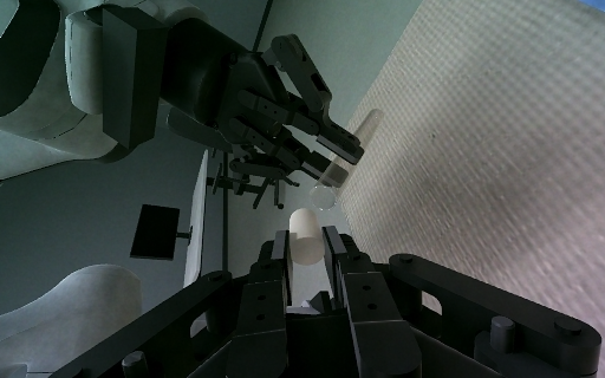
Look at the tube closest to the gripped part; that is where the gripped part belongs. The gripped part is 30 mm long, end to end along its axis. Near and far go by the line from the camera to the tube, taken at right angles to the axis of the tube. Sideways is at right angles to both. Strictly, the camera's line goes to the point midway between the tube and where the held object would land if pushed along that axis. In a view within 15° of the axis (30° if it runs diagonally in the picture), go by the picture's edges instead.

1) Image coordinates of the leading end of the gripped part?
[303, 219]
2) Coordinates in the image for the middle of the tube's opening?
[322, 198]
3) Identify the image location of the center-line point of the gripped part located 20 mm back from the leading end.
[305, 240]
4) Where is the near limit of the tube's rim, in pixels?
[328, 190]
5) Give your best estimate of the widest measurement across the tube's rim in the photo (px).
26
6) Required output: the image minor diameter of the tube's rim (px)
20
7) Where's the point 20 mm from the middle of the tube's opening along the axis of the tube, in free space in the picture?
[312, 214]
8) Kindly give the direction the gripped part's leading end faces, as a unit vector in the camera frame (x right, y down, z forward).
[-0.06, -0.47, 0.88]
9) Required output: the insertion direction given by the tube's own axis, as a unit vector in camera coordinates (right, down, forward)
[0.38, -0.48, 0.79]
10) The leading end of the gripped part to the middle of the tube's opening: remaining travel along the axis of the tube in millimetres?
33.5 mm
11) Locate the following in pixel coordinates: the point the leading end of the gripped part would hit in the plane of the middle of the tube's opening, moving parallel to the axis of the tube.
[322, 191]
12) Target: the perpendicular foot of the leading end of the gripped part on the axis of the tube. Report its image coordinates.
[304, 226]
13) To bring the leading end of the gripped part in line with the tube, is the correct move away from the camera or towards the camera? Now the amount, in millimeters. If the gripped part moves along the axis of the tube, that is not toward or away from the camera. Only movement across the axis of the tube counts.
5.0 mm away
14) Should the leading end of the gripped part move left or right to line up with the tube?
right
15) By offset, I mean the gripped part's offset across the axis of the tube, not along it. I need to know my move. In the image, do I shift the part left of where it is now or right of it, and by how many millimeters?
Right of it, 2.9 mm
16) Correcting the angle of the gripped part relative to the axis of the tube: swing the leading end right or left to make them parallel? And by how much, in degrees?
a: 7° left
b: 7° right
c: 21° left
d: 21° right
d
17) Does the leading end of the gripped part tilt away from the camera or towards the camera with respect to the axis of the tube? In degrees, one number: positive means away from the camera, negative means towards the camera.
15
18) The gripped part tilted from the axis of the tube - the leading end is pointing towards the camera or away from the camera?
away
